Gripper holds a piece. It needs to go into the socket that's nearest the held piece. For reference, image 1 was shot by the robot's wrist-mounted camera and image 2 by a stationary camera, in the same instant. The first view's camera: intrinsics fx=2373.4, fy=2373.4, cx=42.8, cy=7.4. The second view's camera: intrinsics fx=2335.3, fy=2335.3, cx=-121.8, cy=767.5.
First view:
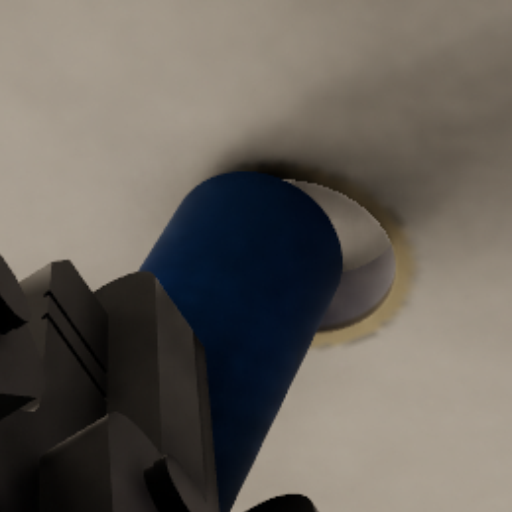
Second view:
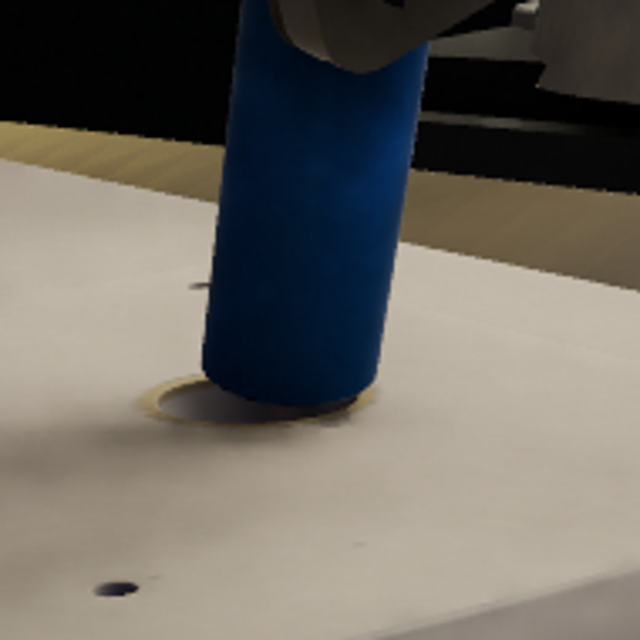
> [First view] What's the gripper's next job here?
Tilt the piece's back end 9 deg to the right and 8 deg away from the viewer, pivoting on its leading end. Move the piece 3 mm to the right and 3 mm away from the viewer. Then slide it straight in.
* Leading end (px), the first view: [257, 247]
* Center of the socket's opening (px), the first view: [293, 259]
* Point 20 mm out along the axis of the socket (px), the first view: [260, 419]
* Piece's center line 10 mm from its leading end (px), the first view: [225, 307]
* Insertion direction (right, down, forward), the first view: [0.22, -0.57, 0.79]
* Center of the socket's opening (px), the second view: [256, 396]
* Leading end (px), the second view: [287, 374]
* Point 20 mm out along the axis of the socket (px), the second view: [253, 171]
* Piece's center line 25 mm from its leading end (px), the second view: [324, 92]
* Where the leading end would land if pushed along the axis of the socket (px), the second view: [287, 405]
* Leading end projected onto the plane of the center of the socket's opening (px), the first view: [262, 227]

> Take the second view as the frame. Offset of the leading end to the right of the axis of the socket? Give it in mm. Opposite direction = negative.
3

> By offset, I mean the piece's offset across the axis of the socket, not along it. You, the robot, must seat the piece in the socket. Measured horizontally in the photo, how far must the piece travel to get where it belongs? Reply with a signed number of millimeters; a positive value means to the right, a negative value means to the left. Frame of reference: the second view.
-3 mm

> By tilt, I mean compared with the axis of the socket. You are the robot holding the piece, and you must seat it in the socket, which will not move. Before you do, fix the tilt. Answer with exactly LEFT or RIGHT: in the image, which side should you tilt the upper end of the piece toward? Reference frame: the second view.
LEFT

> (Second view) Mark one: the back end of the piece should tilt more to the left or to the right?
left
